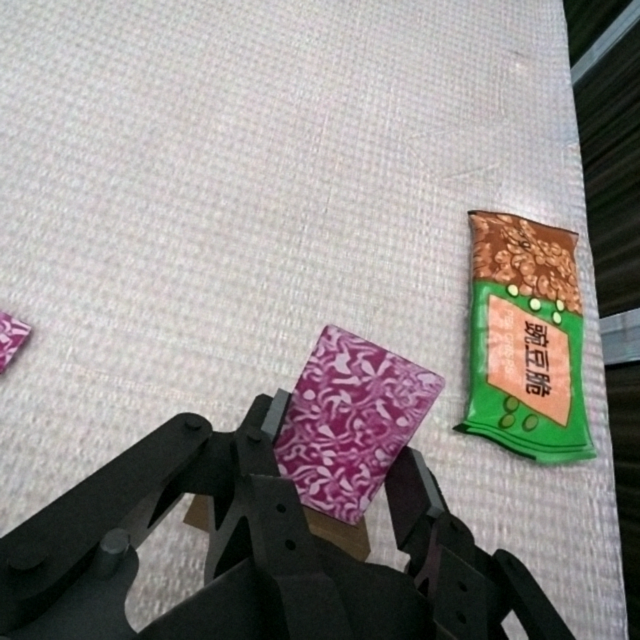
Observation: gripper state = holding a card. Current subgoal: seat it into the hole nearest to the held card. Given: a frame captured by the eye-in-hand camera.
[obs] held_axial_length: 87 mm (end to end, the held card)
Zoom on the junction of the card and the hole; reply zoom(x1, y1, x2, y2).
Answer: zoom(150, 270, 490, 610)
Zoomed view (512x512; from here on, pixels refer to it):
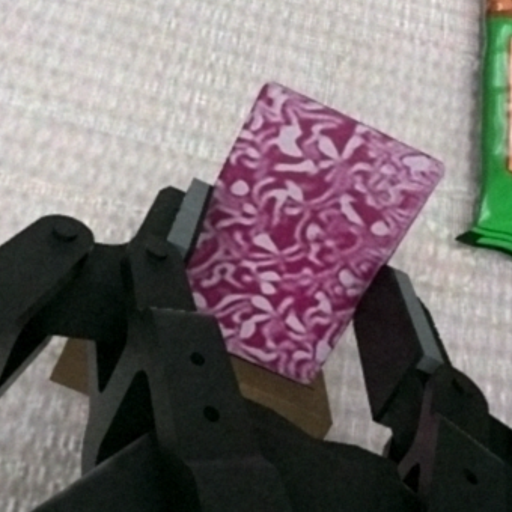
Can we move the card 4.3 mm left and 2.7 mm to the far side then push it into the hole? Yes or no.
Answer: No. Swing the card's rear end 5° to the far side, pivoting on its leading end. Then make that move, and push it straight in.
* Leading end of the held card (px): [229, 352]
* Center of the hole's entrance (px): [217, 347]
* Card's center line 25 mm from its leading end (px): [262, 292]
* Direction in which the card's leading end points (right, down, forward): [-0.43, 0.87, 0.24]
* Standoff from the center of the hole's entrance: 2.5 mm
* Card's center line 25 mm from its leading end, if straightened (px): [263, 288]
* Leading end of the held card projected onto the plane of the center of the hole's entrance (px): [225, 359]
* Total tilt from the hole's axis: 5°
